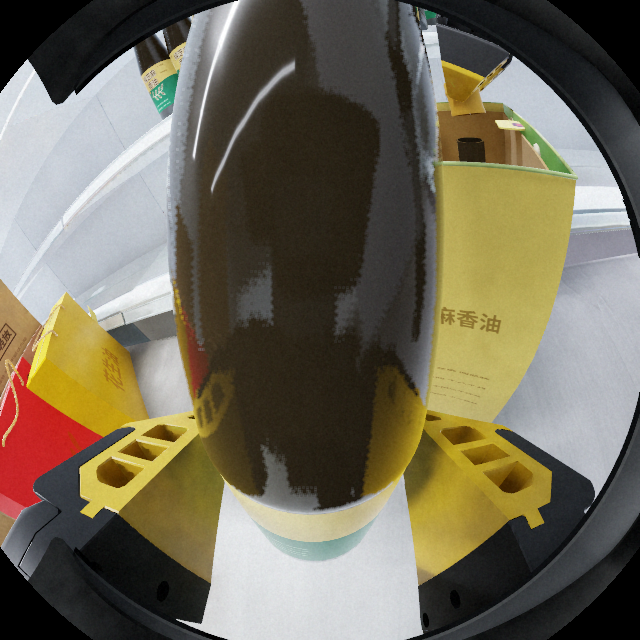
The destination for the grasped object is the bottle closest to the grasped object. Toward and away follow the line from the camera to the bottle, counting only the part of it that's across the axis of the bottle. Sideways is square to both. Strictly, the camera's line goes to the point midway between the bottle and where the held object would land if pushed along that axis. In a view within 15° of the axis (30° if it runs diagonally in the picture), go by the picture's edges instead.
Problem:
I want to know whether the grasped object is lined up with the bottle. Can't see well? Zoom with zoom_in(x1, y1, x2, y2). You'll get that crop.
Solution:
zoom_in(410, 90, 510, 190)
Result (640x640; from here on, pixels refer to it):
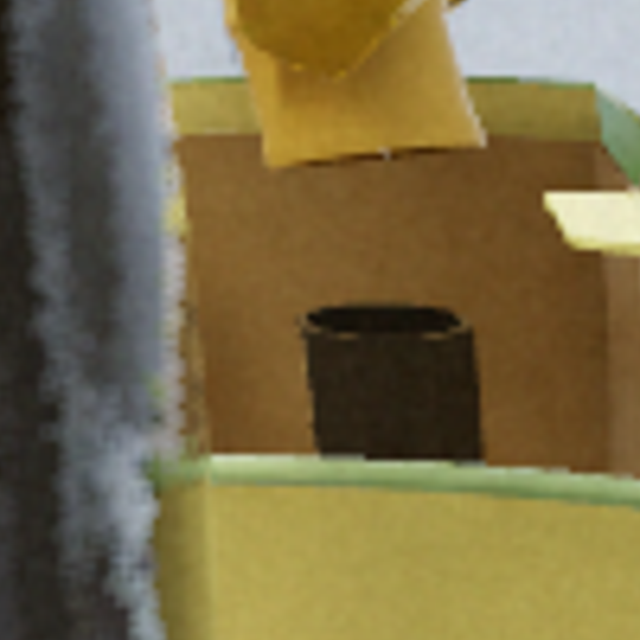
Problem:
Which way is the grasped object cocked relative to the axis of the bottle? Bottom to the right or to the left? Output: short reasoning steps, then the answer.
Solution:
Bottom at (376, 156)
10 mm back along its center line: (359, 93)
If it were straight, that would be at (366, 92)
The difference has a component of 7.2 px to the left
At about 6.65 px/mm, that's 7.2 / 6.65 = 1.1 mm
Its upper end leans asin(1.1 / 10) = 6° that way, so its bottom points to the right
So: Right
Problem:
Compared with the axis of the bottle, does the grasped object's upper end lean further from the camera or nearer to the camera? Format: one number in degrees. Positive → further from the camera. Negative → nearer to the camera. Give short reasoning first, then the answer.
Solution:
If it were straight, the grasped object would be seen about 82° from end-on
It's seen about 92° from end-on
Its upper end leans 92 - 82 = 10° further from the camera, so its bottom points nearer to the camera
So: 10
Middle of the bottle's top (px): (383, 319)
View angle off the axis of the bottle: 77°
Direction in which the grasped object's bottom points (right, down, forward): [0.33, 0.78, 0.53]
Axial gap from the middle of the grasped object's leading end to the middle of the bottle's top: 25.3 mm
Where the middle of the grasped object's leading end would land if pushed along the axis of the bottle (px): (397, 313)
